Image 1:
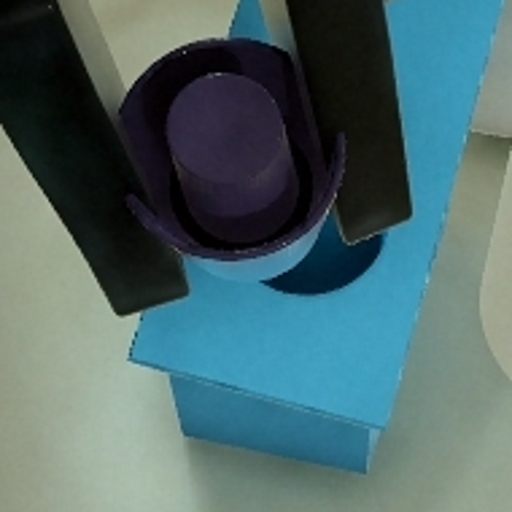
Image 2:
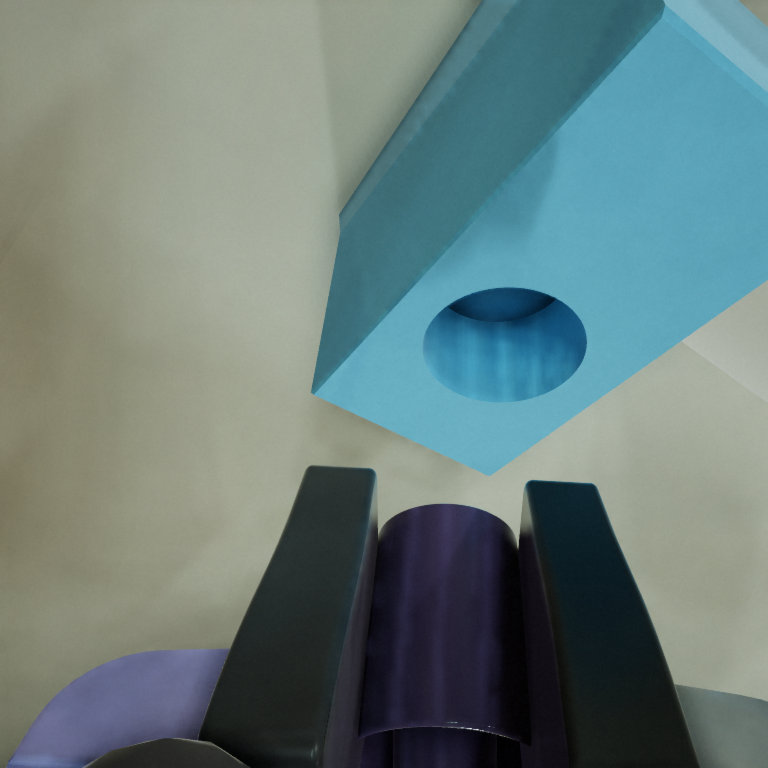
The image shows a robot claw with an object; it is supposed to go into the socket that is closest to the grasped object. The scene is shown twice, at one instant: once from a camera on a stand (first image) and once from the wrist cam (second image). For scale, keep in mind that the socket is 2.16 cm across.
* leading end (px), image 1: [247, 208]
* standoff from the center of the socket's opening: 27.7 mm

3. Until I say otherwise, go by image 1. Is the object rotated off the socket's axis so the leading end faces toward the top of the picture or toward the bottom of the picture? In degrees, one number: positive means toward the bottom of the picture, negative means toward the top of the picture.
+2

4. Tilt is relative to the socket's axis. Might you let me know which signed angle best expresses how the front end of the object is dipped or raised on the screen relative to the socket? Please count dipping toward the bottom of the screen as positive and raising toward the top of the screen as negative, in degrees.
+2°

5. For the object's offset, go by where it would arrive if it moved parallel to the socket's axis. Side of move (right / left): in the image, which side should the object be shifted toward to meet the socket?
Right

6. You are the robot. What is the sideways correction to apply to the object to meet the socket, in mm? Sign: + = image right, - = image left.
+5.7 mm
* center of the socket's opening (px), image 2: [503, 349]
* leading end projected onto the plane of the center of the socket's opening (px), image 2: [449, 362]
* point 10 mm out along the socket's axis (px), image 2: [506, 406]
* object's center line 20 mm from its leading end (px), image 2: [444, 728]
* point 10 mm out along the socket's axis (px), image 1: [305, 196]

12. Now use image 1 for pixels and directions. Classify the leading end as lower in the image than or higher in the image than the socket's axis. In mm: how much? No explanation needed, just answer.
lower, 5.0 mm

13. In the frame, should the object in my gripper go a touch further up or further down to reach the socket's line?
up
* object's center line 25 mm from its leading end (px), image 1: [227, 138]
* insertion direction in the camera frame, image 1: [-0.11, 0.11, 0.99]
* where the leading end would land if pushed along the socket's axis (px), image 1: [260, 249]
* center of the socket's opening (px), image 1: [306, 211]
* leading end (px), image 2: [446, 541]

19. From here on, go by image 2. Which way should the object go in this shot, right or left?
It should go right.

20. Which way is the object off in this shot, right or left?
It's off to the left.
